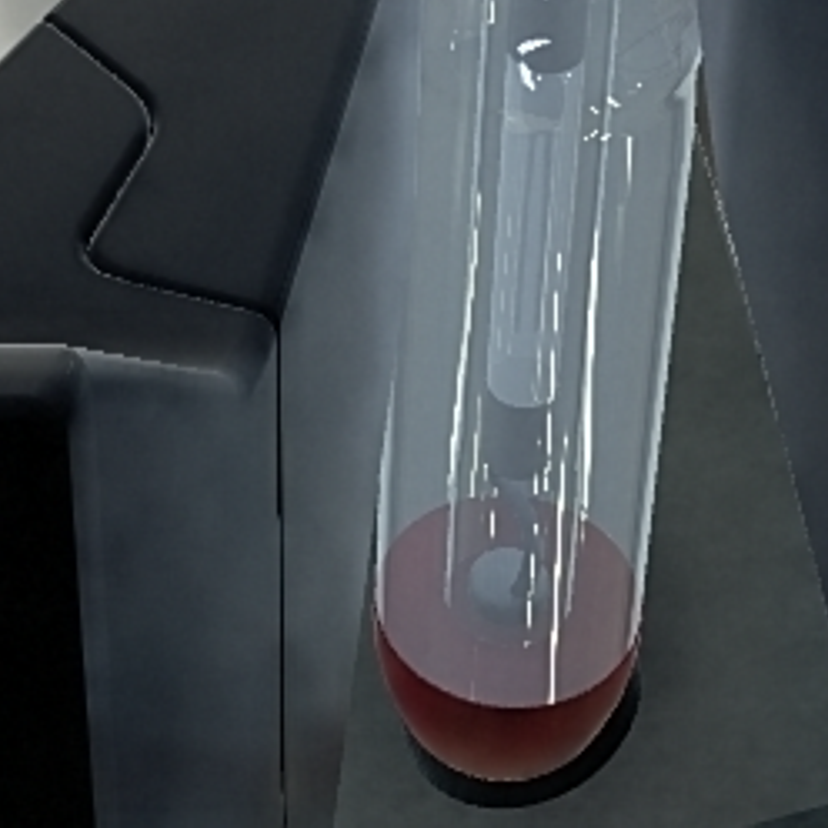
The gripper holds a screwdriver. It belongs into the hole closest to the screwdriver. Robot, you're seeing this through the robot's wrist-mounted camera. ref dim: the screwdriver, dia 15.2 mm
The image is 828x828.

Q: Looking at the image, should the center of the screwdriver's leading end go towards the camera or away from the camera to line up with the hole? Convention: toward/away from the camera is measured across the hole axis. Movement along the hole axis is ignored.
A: away

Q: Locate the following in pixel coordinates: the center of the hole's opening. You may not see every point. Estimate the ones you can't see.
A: (520, 693)

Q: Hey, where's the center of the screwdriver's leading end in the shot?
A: (500, 699)

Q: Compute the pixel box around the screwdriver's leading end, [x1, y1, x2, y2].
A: [393, 613, 608, 793]

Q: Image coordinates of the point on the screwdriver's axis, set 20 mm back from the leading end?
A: (518, 448)

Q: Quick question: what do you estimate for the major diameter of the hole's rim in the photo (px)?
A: 250

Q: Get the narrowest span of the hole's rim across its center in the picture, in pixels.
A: 208

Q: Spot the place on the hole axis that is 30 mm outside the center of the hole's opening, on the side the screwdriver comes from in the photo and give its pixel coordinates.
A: (388, 386)

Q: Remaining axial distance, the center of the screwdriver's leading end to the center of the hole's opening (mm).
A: 15.2 mm

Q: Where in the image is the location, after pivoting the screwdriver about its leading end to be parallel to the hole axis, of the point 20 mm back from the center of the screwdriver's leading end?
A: (402, 475)

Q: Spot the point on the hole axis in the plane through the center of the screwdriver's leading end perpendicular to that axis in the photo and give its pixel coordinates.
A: (456, 546)

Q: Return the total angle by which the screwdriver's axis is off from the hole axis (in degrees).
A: 18
